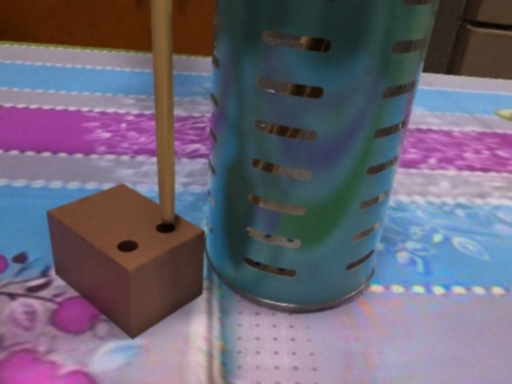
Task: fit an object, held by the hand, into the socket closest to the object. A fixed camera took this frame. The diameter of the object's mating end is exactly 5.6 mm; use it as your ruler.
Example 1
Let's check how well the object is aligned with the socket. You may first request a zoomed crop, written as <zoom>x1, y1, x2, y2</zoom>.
<zoom>90, 160, 230, 300</zoom>
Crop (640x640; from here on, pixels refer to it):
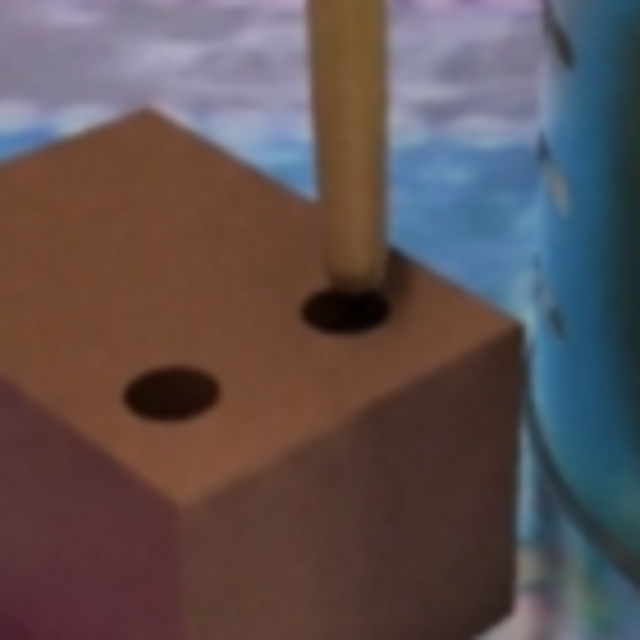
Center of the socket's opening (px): [345, 310]
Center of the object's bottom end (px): [355, 290]
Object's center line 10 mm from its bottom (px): [351, 161]
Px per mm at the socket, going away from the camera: 7.2
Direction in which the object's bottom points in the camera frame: [-0.02, 0.96, 0.27]
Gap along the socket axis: 3.7 mm
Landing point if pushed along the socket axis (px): [355, 331]
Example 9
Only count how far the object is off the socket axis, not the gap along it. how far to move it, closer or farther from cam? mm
farther, 2.9 mm
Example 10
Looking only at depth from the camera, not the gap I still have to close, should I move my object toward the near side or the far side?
Toward the far side.
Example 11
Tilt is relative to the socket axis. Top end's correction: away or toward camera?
toward
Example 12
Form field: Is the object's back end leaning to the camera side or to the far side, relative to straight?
The back end leans 13.1° to the far side.
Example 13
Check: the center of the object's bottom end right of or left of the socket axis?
Right
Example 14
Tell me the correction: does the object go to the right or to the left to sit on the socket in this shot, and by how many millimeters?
To the left, 0.7 millimeters
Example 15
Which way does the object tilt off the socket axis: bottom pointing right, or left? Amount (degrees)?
1.2° right
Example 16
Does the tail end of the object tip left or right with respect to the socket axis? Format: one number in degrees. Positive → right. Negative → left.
-1.2
